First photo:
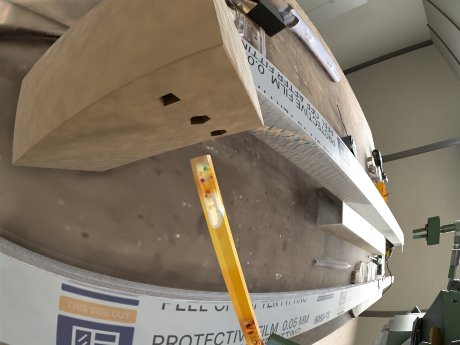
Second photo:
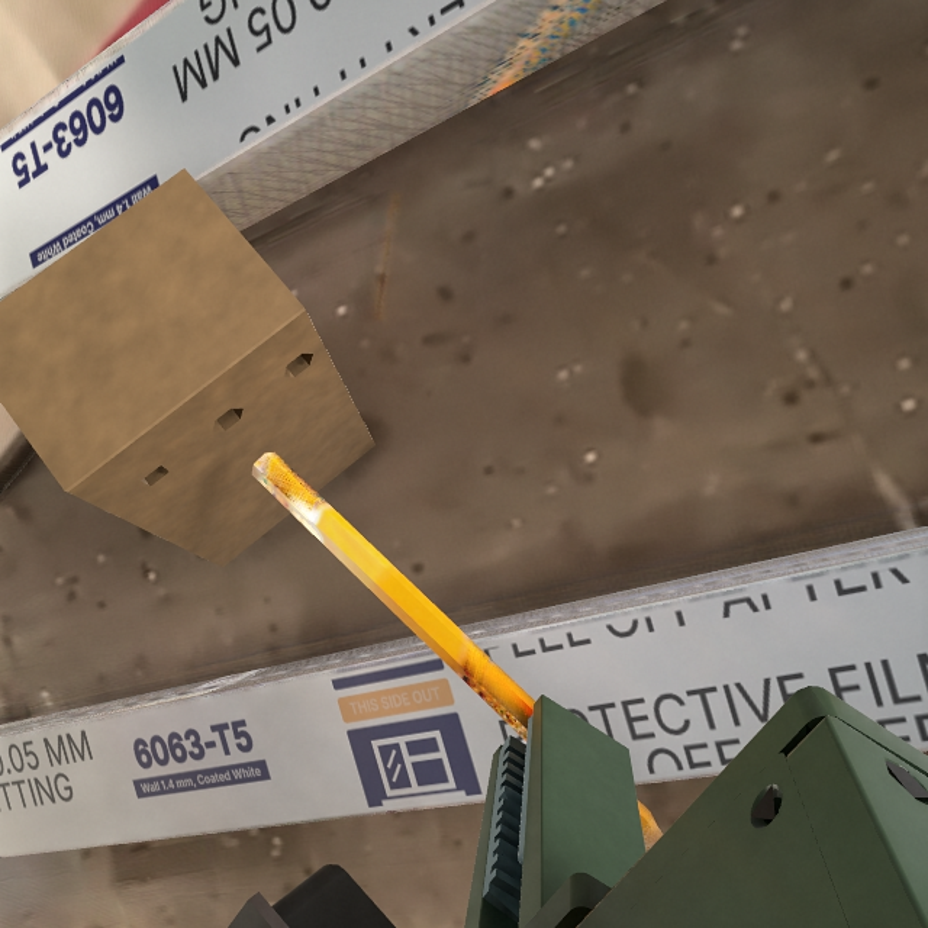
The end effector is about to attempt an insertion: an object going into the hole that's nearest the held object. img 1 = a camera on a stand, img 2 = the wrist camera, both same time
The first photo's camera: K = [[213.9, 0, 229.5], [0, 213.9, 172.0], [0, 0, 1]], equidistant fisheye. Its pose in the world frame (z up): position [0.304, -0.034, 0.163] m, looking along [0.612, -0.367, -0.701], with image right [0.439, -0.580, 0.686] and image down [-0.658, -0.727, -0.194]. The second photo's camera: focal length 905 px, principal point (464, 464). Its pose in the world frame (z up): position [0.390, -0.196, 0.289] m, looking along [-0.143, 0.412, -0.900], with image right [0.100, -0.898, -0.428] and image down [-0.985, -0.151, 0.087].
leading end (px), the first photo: (200, 157)
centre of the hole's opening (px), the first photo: (198, 120)
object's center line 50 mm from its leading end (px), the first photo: (233, 275)
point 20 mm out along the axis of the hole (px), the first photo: (206, 169)
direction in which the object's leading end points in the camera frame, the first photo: [-0.26, -0.97, 0.00]
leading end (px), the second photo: (263, 463)
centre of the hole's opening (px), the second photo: (227, 420)
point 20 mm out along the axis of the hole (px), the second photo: (273, 476)
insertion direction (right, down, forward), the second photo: [-0.64, -0.73, 0.23]
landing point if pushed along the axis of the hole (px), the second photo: (230, 422)
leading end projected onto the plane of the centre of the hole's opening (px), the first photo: (194, 121)
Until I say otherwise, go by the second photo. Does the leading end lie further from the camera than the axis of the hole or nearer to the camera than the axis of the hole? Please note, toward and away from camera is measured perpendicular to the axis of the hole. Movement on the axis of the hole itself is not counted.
further
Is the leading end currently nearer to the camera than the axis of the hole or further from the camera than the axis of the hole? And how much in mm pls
further, 1.8 mm
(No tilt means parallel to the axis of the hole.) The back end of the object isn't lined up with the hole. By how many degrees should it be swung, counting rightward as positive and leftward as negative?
-7°
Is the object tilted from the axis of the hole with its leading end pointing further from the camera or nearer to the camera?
further
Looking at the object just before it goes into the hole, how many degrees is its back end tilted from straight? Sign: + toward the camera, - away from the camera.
+3°
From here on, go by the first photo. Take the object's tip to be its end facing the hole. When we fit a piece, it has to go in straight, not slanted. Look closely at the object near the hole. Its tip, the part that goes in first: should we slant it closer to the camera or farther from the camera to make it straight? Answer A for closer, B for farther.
B
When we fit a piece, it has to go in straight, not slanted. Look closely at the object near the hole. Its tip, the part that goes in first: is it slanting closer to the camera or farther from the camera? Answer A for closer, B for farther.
A
